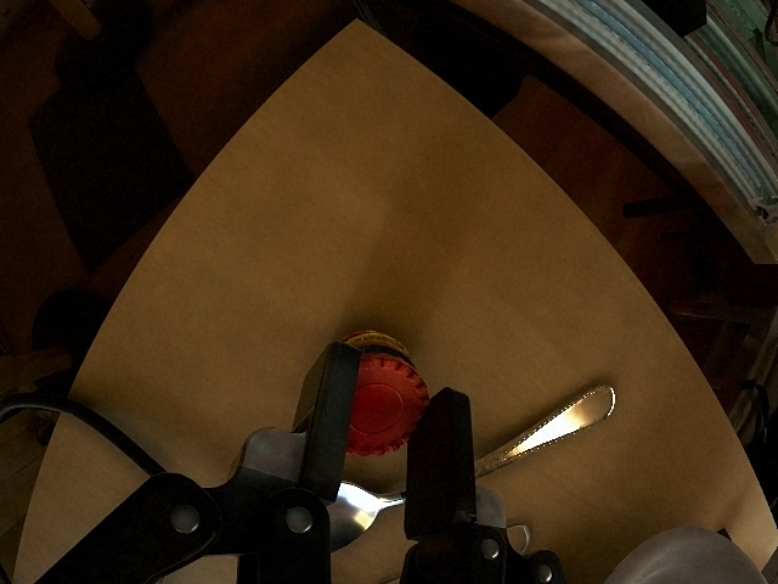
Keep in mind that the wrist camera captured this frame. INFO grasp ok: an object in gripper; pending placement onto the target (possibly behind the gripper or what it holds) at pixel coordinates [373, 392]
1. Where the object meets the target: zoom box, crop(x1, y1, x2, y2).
crop(230, 260, 460, 490)
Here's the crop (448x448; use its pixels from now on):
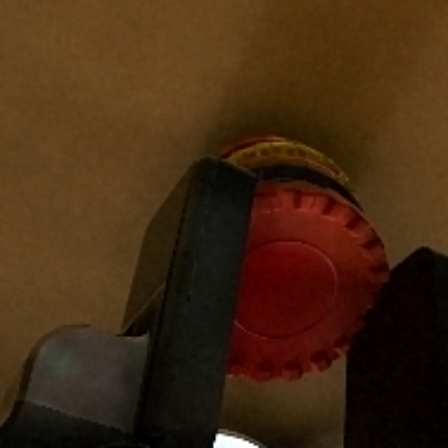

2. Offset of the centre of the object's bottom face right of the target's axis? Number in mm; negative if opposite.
-1.7

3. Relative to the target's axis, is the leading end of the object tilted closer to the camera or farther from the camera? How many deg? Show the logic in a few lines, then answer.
If it were straight, the object would be seen about 21° from end-on
It's seen about 30° from end-on
Its back end leans 30 - 21 = 9° farther from the camera, so its leading end points closer to the camera
Final answer: 9 degrees closer

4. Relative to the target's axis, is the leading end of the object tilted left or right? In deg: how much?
0 degrees

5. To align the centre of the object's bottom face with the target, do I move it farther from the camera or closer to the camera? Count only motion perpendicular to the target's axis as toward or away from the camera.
farther
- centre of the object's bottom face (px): (277, 277)
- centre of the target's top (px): (281, 256)
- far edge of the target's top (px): (311, 337)
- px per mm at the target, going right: 6.0
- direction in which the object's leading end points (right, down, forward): [-0.21, -0.21, 0.96]
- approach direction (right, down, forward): [-0.16, -0.05, 0.99]
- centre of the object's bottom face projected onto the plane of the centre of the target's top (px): (267, 249)
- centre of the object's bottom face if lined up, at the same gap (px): (292, 286)
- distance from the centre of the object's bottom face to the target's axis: 2.7 mm
